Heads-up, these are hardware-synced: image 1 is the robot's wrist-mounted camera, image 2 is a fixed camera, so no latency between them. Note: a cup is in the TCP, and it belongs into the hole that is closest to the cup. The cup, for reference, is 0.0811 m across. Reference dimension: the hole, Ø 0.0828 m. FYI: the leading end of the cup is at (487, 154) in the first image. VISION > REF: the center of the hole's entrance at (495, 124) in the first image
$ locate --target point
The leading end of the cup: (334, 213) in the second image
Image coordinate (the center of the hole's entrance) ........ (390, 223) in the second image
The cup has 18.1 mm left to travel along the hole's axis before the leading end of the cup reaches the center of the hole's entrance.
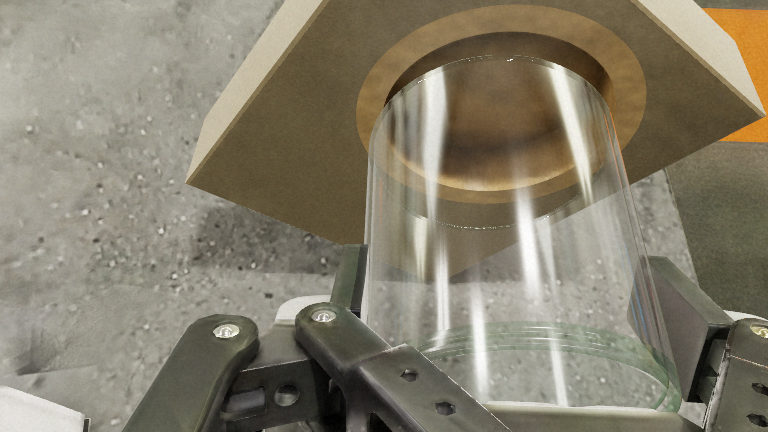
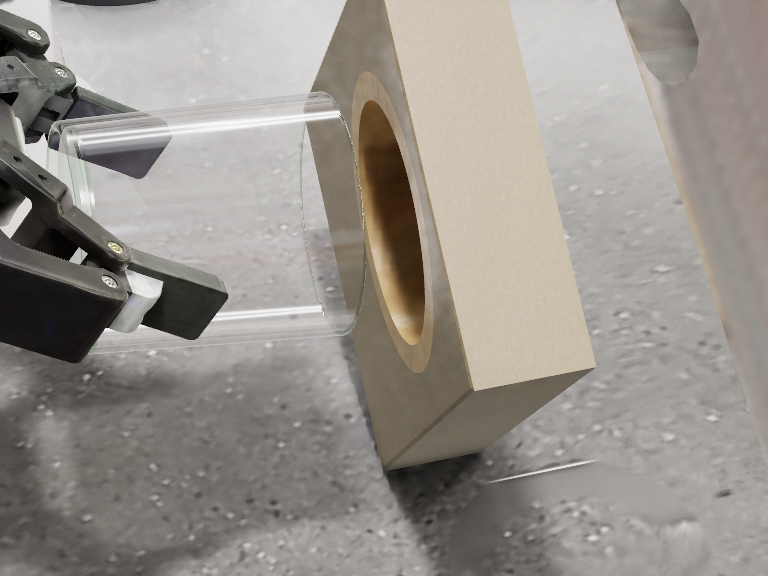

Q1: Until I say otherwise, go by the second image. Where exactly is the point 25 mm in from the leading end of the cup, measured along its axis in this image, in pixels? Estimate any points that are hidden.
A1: (261, 220)
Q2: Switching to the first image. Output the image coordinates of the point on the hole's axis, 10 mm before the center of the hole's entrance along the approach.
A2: (497, 145)
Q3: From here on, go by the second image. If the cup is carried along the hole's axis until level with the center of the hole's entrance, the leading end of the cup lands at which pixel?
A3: (386, 204)
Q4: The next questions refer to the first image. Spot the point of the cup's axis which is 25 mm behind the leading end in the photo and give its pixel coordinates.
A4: (493, 210)
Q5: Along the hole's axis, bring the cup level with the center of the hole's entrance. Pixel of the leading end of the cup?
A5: (485, 115)
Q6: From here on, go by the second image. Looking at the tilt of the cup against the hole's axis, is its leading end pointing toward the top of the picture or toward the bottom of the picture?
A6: down
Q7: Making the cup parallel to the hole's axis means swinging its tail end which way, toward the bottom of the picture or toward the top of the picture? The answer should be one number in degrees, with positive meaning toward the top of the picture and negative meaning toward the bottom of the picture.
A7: -4
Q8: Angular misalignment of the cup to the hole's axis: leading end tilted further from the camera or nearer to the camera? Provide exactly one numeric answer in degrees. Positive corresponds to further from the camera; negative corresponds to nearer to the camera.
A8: 4
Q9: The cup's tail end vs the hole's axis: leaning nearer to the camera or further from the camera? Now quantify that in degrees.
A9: 4° nearer
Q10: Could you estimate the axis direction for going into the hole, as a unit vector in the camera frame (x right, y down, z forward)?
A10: [0.96, -0.18, 0.20]
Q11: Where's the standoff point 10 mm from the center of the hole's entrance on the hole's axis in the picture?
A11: (361, 228)
